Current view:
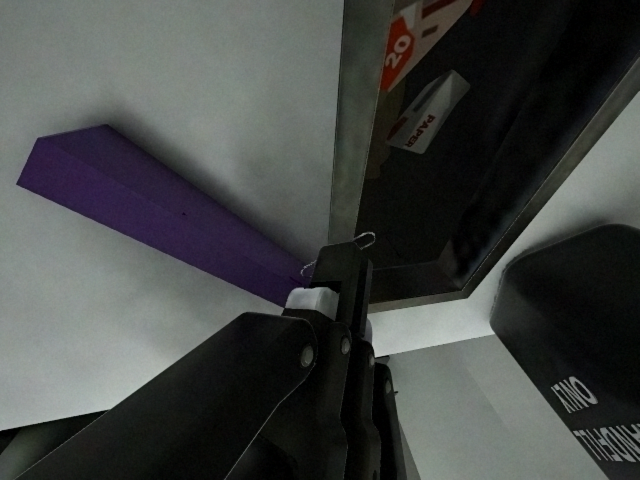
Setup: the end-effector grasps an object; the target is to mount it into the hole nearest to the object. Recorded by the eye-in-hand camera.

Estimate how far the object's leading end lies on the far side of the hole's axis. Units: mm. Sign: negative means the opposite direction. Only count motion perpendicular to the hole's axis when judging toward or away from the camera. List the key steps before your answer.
Leading end at [302, 276], hole at [296, 281]
Gap along the axis ≈ 6.4 mm
Pushed straight in, it lands at [294, 281]
Its miss has a component of 2.0 px closer to the camera
Scale that way ≈ 0.86 px/mm
Offset = 2.0 / 0.86 = 2.3 mm
Final answer: -2.3
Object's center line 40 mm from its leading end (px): [363, 242]
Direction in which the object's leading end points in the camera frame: [-0.83, 0.49, 0.28]
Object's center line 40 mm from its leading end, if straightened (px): [358, 235]
